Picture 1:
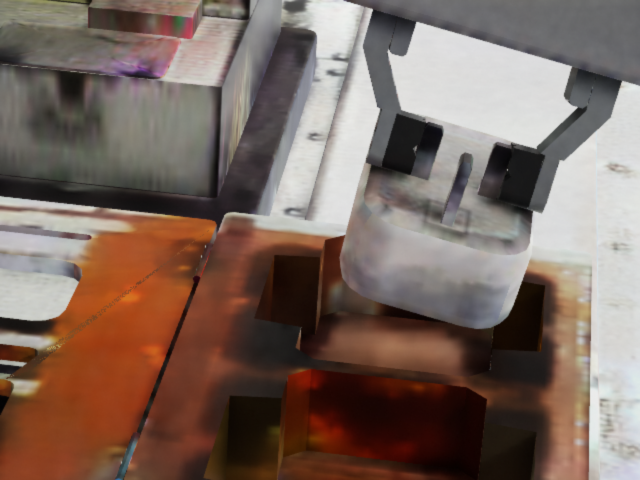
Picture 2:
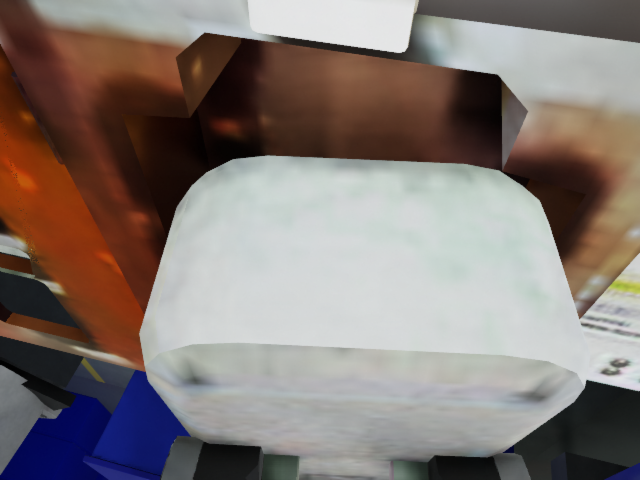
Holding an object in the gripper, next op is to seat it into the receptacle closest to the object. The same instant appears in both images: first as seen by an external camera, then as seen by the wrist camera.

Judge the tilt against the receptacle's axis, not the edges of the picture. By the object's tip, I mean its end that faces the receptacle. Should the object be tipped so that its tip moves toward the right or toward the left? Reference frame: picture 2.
Its tip should move toward the right.
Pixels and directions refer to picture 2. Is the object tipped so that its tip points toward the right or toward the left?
Its tip points toward the left.
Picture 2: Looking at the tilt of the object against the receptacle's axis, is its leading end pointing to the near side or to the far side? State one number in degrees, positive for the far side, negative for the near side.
-1
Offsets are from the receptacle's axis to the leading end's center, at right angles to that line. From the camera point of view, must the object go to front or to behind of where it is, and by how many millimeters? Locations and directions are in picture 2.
To behind, 1 mm
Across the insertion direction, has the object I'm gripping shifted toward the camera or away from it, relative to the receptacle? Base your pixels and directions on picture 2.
It has shifted toward the camera.
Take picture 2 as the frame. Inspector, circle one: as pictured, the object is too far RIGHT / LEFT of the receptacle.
Right
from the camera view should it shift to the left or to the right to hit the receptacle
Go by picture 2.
to the left
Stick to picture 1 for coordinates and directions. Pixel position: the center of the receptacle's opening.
(404, 301)
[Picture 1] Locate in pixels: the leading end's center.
(428, 256)
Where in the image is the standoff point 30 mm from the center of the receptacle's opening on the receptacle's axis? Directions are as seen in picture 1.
(411, 220)
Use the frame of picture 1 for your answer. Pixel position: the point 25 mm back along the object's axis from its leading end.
(449, 191)
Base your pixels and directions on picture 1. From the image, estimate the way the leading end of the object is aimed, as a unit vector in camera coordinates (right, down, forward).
[-0.24, 0.82, 0.51]
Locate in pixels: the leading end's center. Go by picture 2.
(348, 291)
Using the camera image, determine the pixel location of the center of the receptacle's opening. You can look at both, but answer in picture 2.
(335, 225)
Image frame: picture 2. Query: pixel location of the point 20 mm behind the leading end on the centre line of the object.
(347, 388)
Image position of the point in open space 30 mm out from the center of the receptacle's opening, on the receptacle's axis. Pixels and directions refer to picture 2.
(301, 340)
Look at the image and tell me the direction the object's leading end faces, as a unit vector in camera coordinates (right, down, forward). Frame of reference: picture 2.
[0.04, -0.80, 0.60]
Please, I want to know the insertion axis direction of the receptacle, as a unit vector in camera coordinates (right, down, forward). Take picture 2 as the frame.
[0.23, -0.75, 0.62]
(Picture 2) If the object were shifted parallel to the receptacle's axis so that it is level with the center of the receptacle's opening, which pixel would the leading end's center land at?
(363, 228)
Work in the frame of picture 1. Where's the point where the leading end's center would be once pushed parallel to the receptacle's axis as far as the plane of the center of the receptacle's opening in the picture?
(424, 302)
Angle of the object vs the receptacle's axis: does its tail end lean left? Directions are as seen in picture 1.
no
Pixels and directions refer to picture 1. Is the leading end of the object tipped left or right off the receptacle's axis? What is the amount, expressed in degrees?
left, 11°
